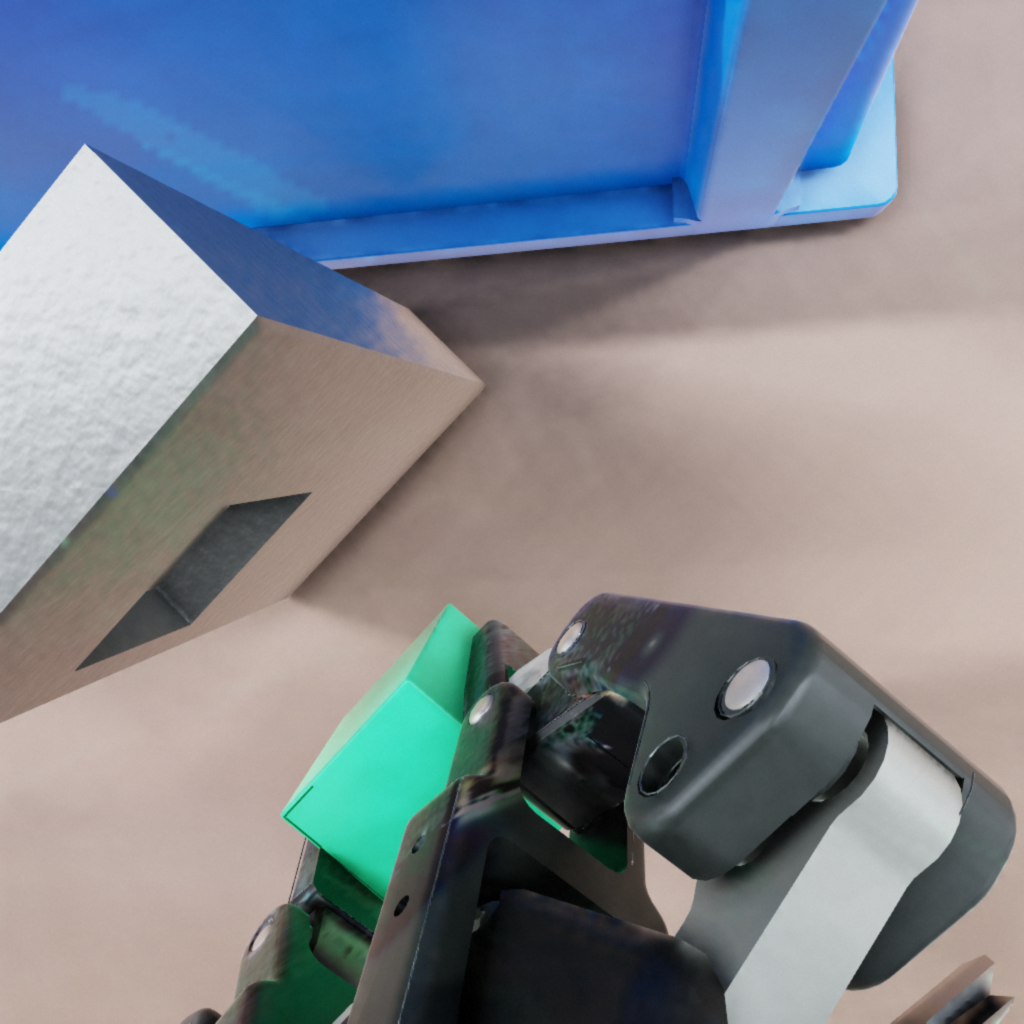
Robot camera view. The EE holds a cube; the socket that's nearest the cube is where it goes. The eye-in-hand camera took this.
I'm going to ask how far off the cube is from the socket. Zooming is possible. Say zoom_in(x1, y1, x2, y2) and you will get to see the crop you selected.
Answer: zoom_in(70, 320, 680, 930)
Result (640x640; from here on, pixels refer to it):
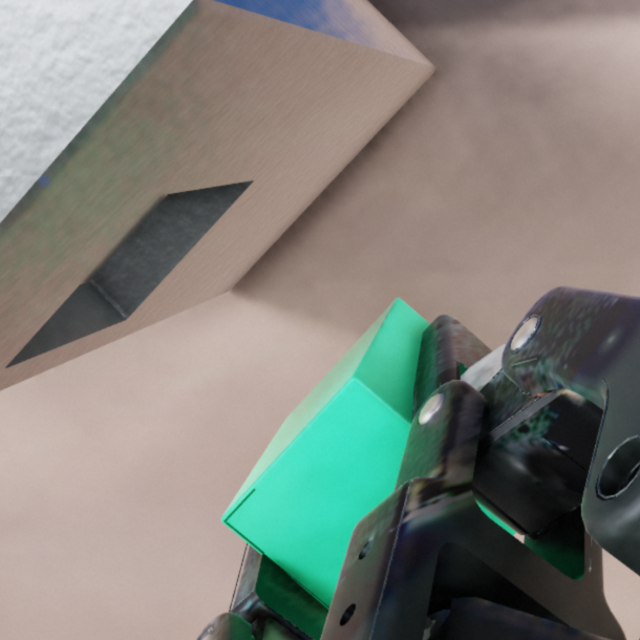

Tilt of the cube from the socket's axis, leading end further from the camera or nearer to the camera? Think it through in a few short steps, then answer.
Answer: If it were straight, the cube would be seen about 89° from end-on
It's seen about 95° from end-on
Its back end leans 95 - 89 = 6° further from the camera, so its leading end points nearer to the camera
Answer: Nearer

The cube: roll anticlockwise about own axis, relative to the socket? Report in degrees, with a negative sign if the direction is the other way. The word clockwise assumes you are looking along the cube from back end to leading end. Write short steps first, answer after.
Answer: Across its leading end, its midline runs from [255, 465] to [378, 331]
Matched to the socket, that would run from [251, 470] to [380, 327]
So it's rolled about 6° anticlockwise
Answer: 6

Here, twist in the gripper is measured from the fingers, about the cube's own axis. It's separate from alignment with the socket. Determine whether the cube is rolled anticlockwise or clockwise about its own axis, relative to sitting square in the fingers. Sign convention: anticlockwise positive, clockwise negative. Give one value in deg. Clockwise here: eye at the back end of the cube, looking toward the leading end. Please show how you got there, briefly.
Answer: Across its leading end, its midline runs from [255, 465] to [378, 331]
Square in the fingers, that would run from [251, 470] to [380, 327]
So it's rolled about 6° anticlockwise
Answer: 6

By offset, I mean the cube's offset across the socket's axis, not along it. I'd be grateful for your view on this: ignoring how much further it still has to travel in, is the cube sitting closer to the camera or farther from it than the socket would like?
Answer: farther

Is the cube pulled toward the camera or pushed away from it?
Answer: pushed

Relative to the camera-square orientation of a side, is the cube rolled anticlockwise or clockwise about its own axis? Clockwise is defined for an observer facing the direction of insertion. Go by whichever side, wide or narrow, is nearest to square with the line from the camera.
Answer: Anticlockwise

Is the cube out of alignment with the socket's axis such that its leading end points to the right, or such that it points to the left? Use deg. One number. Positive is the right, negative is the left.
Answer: -5

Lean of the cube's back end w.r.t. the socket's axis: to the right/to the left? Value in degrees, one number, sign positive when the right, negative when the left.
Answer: 5

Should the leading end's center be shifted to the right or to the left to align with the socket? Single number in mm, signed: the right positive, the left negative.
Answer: -5.0

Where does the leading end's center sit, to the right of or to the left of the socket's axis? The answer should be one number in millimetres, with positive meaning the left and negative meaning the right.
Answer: -5.0

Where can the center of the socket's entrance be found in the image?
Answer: [140, 265]

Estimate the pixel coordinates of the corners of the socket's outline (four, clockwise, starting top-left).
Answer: [159, 195], [254, 180], [126, 319], [3, 369]

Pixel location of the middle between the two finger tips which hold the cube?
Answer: [406, 432]

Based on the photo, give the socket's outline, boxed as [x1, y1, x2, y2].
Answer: [3, 180, 254, 369]

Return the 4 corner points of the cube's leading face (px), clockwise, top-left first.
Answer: [398, 295], [353, 375], [218, 521], [285, 419]

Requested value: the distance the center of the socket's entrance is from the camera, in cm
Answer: 17.4 cm

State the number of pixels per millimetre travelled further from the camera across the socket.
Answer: 1.4

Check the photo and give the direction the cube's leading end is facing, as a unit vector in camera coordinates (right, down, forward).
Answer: [-0.75, -0.66, -0.07]

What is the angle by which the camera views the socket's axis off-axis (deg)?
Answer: 77

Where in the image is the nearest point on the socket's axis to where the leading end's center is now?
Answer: [293, 421]

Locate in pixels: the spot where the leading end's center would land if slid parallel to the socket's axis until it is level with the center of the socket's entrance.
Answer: [166, 248]
